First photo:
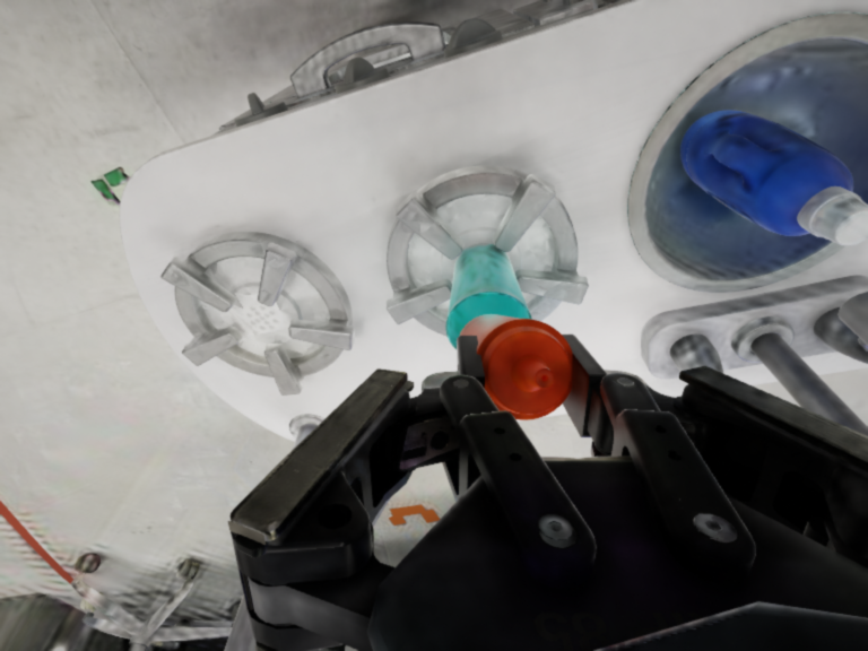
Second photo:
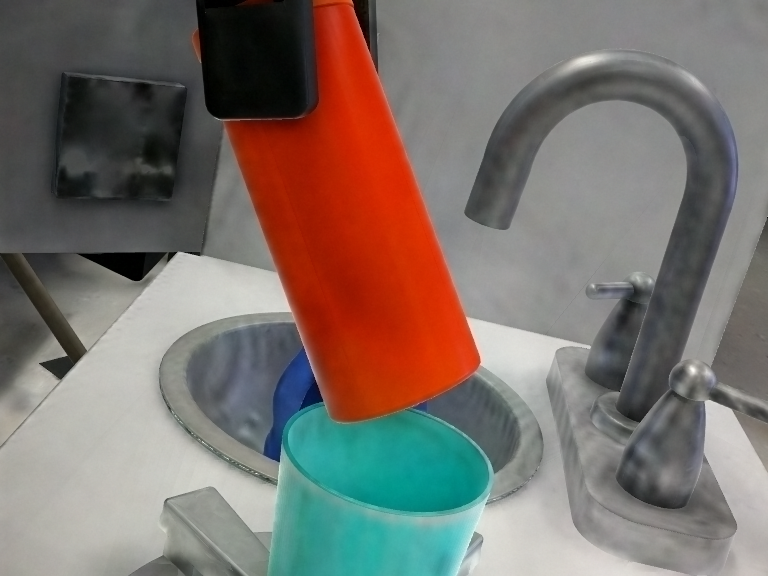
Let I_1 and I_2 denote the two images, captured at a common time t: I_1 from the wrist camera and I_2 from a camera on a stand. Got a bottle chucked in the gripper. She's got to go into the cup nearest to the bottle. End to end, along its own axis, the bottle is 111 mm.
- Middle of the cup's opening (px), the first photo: (488, 328)
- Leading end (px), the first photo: (490, 347)
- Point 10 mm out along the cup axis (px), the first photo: (489, 339)
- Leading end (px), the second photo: (406, 391)
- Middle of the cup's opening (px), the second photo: (389, 451)
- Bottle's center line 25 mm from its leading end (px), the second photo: (366, 286)
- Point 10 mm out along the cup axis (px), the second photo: (398, 413)
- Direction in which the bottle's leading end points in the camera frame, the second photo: [0.36, 0.93, 0.09]
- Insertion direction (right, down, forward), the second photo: [-0.21, 0.91, 0.34]
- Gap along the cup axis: 15.7 mm
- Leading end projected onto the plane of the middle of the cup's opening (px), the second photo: (391, 452)
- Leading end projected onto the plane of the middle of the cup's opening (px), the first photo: (488, 329)

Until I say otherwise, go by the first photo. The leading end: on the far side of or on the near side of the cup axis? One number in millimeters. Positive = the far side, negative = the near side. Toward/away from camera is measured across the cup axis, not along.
+0.6

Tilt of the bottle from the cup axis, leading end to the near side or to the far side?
Far side

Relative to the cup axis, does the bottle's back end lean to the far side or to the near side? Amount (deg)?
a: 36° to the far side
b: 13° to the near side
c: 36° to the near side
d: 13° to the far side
c
